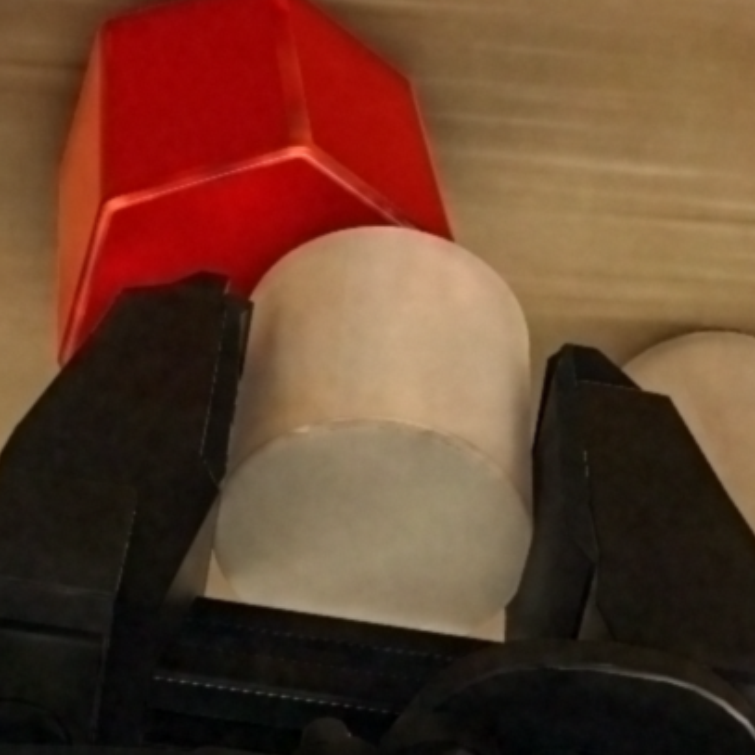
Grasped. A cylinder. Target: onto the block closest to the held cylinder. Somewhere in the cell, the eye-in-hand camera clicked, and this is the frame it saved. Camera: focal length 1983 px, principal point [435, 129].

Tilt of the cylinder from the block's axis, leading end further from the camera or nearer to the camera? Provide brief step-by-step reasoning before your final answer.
If it were straight, the cylinder would be seen about 37° from end-on
It's seen about 39° from end-on
Its rear end leans 39 - 37 = 2° further from the camera, so its leading end points nearer to the camera
Answer: nearer
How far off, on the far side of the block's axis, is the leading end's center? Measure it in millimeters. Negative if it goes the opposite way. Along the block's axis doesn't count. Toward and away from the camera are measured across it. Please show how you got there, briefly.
Leading end at [386, 340], block at [259, 317]
Gap along the axis ≈ 5.2 mm
Pushed straight on, it lands at [380, 311]
Its miss has a component of 11.2 px further from the camera
Scale that way ≈ 7.85 px/mm
Offset = 11.2 / 7.85 = 1.4 mm
Answer: 1.4
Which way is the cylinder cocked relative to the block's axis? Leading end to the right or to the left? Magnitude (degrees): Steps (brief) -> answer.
Leading end at [386, 340]
20 mm back along its center line: [375, 475]
If it were straight, that would be at [409, 466]
The difference has a component of 35.4 px to the left
At about 10.7 px/mm, that's 35.4 / 10.7 = 3.3 mm
Its rear end leans asin(3.3 / 20) = 9° that way, so its leading end points to the right
Answer: right, 9°
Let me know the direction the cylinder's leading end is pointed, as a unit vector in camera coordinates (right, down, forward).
[0.03, -0.54, 0.84]
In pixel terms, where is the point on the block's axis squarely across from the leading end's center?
[262, 347]
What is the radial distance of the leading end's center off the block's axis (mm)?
12.6 mm
